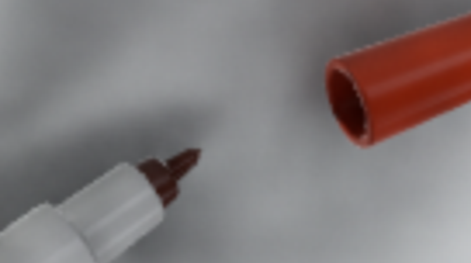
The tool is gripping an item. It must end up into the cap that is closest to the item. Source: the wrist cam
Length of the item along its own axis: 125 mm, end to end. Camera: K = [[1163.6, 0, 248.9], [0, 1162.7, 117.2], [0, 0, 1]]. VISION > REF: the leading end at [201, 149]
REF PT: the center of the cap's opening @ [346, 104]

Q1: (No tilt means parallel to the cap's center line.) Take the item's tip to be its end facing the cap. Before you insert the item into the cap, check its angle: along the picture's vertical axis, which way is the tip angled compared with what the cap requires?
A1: Up
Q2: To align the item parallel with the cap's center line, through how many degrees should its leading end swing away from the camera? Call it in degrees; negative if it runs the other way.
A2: -7
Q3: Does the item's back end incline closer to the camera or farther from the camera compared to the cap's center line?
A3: closer
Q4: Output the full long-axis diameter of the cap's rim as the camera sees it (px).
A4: 71
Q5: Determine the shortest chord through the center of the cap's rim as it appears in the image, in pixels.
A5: 26
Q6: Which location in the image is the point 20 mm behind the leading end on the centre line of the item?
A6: [103, 219]
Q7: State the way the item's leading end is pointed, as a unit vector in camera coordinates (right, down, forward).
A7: [0.74, -0.54, 0.40]
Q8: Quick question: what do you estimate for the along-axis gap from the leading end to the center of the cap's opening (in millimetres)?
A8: 26.6
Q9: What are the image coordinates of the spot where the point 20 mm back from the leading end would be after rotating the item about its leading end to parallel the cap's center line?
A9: [86, 193]
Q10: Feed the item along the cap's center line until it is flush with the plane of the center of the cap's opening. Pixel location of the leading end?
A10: [344, 94]
